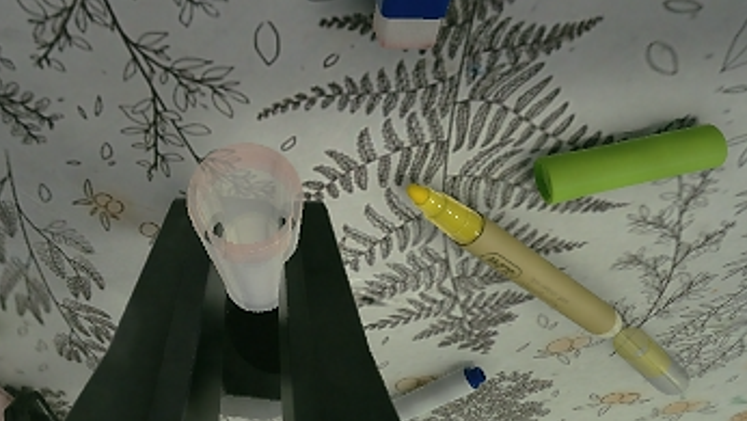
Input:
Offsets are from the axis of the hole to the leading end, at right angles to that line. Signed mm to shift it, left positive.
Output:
-3.4 mm

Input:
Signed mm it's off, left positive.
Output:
3.4 mm

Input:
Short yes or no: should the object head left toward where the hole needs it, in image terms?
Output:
No

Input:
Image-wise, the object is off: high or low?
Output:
High

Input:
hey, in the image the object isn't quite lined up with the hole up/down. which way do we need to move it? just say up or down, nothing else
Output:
down

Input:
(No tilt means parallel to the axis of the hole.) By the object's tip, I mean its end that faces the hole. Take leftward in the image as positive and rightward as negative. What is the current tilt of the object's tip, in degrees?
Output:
-12°

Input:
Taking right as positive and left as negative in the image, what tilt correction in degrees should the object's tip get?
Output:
-12°

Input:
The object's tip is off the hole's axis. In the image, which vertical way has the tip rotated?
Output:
Up
